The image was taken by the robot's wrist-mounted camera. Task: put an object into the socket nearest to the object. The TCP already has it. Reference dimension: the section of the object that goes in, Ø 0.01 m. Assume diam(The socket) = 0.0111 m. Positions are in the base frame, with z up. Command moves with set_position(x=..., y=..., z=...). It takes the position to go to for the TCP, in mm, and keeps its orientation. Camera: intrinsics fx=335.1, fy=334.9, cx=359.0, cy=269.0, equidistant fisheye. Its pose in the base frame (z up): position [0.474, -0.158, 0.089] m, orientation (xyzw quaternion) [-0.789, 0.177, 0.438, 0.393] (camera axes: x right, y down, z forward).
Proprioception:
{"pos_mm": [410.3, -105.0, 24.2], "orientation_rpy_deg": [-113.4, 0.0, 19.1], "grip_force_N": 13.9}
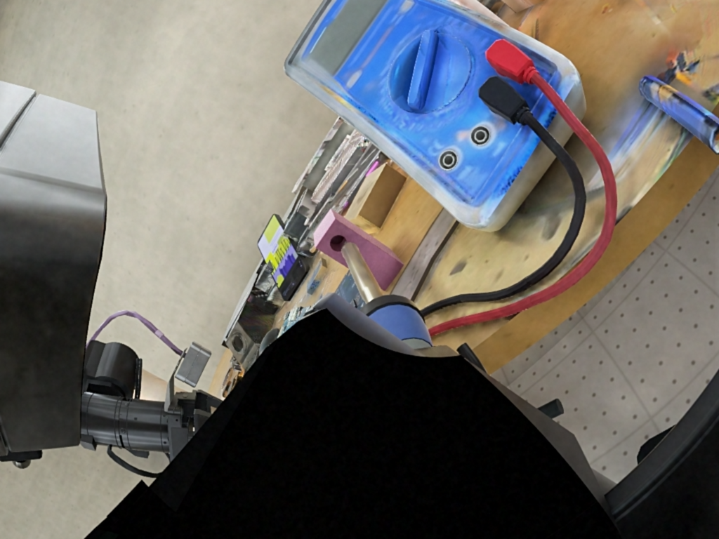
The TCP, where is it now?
[410.3, -105.0, 24.2]
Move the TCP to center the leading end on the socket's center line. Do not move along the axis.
set_position(x=407.0, y=-106.4, z=26.9)
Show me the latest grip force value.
13.9 N
